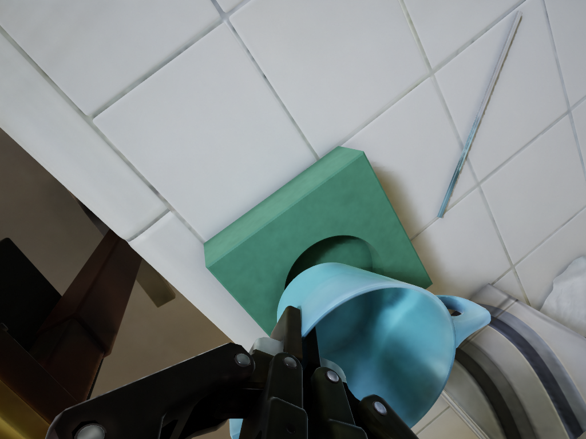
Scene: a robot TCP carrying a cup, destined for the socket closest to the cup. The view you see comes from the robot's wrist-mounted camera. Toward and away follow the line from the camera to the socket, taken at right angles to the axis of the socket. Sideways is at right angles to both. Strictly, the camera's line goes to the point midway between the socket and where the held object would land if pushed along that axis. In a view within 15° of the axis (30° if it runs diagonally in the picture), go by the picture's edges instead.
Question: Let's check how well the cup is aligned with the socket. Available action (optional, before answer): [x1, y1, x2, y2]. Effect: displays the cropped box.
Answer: [150, 140, 400, 390]
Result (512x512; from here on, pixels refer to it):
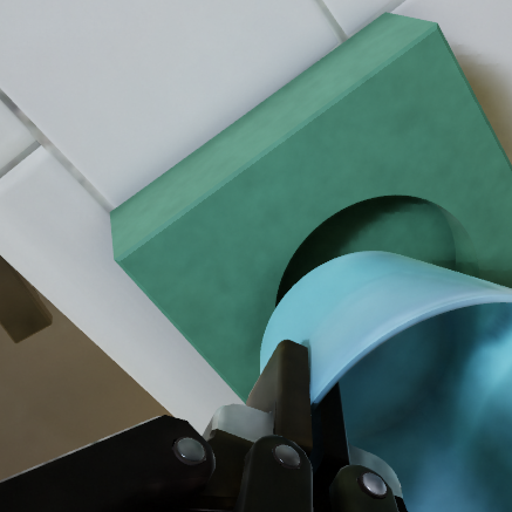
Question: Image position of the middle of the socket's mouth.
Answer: (381, 298)
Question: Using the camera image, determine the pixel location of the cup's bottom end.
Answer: (356, 343)
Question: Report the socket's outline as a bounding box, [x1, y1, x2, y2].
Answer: [275, 195, 479, 392]
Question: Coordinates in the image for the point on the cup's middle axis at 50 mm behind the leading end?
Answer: (431, 439)
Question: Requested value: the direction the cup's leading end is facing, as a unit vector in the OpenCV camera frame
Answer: [-0.30, -0.25, 0.92]
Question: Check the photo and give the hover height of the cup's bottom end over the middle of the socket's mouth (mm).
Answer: 15.1 mm
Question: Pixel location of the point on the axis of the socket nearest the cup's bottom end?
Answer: (399, 320)
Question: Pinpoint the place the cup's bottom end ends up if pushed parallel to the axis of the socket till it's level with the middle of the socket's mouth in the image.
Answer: (340, 319)
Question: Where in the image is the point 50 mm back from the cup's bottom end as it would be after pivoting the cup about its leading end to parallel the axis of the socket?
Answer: (427, 446)
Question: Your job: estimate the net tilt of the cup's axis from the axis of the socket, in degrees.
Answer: 2°
